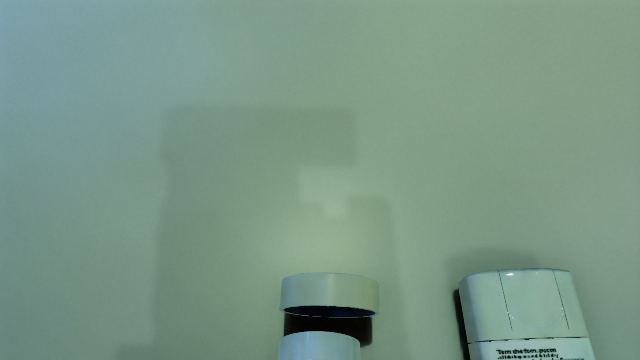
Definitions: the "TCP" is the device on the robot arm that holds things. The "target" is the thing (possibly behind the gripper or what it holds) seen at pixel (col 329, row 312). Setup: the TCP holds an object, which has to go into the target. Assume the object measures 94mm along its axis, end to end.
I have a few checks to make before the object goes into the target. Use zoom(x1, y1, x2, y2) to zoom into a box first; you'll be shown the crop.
zoom(220, 170, 410, 360)
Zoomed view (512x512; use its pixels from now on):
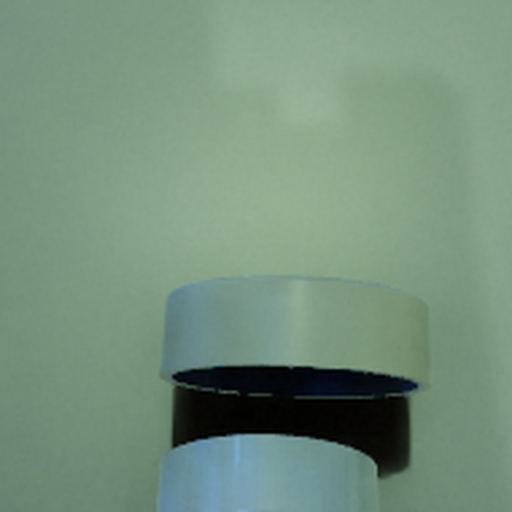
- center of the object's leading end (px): [268, 468]
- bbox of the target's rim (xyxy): [172, 366, 418, 396]
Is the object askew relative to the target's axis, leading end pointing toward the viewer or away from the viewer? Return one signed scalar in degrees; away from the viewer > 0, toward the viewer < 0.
13.3
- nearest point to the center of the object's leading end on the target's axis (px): [292, 469]
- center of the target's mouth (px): [294, 382]
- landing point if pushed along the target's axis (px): [271, 383]
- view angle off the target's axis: 83.7°
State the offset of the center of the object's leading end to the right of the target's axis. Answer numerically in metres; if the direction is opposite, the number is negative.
-0.0034
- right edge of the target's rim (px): [419, 387]
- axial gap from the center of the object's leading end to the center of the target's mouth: 0.0117 m
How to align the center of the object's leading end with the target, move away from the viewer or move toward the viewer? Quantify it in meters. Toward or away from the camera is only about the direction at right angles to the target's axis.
Hard to tell from this view: somewhere between 0.0050 m toward and 0.0100 m away. A closer look or another angle would help.
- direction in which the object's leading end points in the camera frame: [0.02, -0.79, 0.61]
